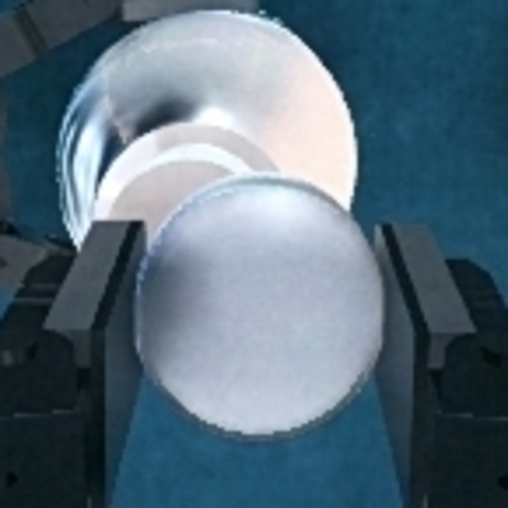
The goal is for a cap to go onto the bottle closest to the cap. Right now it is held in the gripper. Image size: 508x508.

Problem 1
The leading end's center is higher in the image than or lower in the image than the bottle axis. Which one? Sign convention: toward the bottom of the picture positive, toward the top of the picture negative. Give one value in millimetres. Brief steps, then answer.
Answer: Leading end at (259, 282), bottle at (188, 245)
Gap along the axis ≈ 3.3 mm
Pushed straight on, it lands at (259, 276)
Its miss has a component of 31.4 px toward the bottom of the picture
Scale that way ≈ 6.84 px/mm
Offset = 31.4 / 6.84 = 4.6 mm
Answer: 4.6

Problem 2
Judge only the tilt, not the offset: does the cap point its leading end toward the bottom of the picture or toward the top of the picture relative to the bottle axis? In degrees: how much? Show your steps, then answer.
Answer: Leading end at (259, 282)
10 mm back along its center line: (259, 302)
If it were straight, that would be at (260, 301)
The difference has a component of 0.8 px toward the bottom of the picture
At about 7.44 px/mm, that's 0.8 / 7.44 = 0.1 mm
Its tail end leans asin(0.1 / 10) = 1° that way, so its leading end points toward the top of the picture
Answer: up, 1 deg

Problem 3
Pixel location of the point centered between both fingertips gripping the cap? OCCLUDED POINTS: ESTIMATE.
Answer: (260, 307)

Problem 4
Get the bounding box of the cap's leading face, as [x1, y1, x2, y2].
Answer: [147, 170, 371, 393]

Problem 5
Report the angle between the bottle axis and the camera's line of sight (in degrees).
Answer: 13 deg

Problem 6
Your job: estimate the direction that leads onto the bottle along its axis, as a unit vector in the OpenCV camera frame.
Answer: [-0.04, 0.00, 1.00]
